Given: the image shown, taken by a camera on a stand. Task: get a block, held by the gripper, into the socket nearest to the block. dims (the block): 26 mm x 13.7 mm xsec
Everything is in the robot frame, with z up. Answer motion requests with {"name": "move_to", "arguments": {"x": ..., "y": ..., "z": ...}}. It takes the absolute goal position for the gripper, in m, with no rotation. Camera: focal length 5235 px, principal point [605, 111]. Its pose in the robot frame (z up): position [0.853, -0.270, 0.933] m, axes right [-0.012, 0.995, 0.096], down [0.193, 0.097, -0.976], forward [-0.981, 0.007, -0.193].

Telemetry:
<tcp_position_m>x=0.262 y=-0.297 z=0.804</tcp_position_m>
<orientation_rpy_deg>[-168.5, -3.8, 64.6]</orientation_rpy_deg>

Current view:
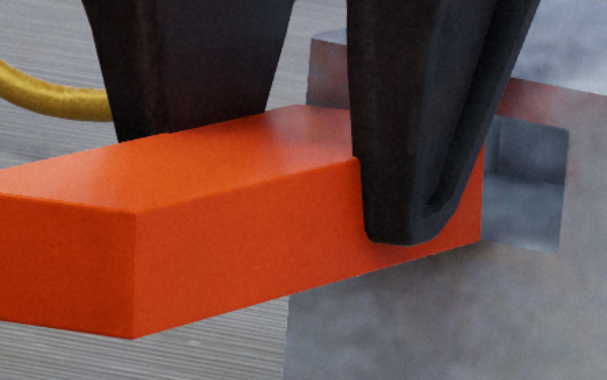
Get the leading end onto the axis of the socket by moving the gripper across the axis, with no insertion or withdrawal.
{"name": "move_to", "arguments": {"x": 0.266, "y": -0.289, "z": 0.806}}

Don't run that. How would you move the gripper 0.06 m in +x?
{"name": "move_to", "arguments": {"x": 0.322, "y": -0.297, "z": 0.804}}

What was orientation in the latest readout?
[-168.5, -3.8, 64.6]
